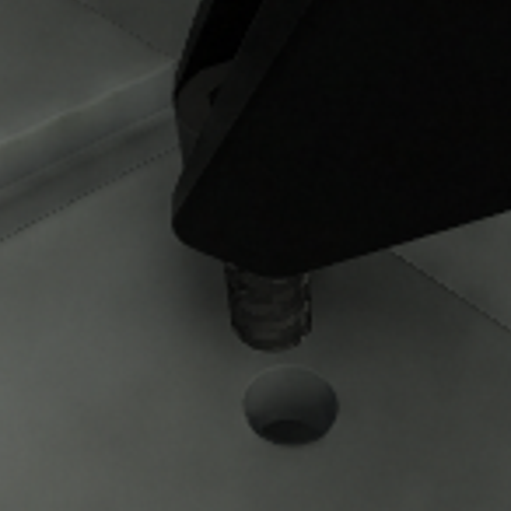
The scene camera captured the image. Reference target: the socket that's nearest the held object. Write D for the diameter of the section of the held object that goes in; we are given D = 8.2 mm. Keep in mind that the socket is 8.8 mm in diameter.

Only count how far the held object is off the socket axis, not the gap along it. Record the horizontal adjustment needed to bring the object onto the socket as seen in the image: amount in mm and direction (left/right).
2.1 mm right
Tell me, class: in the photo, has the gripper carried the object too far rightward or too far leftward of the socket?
It has carried it too far leftward.
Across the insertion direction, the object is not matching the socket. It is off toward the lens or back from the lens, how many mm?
Back from the lens, 9.5 mm.
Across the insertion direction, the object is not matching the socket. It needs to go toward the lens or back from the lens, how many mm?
Toward the lens, 9.5 mm.
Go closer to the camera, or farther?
Closer.
